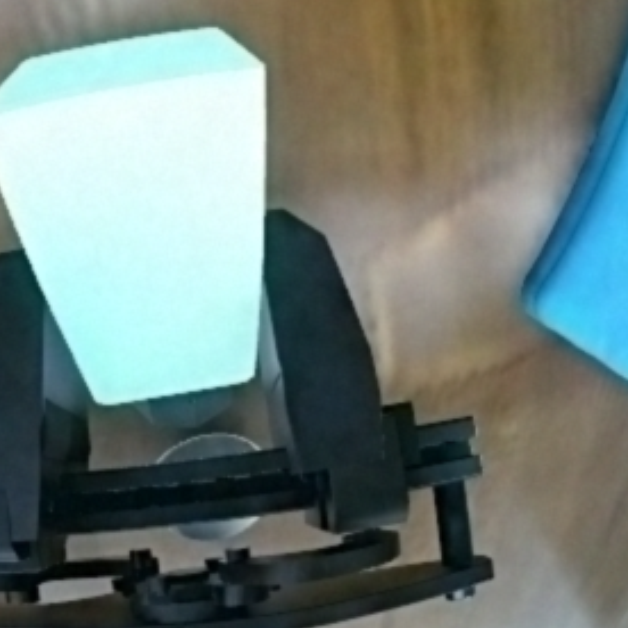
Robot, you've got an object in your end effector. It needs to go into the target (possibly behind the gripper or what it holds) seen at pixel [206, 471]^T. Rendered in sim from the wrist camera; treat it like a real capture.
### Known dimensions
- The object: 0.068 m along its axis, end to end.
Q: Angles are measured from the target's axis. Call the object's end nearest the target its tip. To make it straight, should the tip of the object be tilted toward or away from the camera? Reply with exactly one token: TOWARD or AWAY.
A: TOWARD
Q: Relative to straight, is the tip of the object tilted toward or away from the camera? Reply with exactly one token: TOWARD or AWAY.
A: AWAY
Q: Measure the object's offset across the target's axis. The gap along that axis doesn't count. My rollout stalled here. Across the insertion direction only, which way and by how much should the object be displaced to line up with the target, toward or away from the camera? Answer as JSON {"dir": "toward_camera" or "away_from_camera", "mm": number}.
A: {"dir": "toward_camera", "mm": 3.9}
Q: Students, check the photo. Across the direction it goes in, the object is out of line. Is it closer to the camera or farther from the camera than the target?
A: Farther
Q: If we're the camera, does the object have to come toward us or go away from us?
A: toward us
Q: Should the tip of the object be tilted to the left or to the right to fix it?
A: The tip should be tilted to the right.
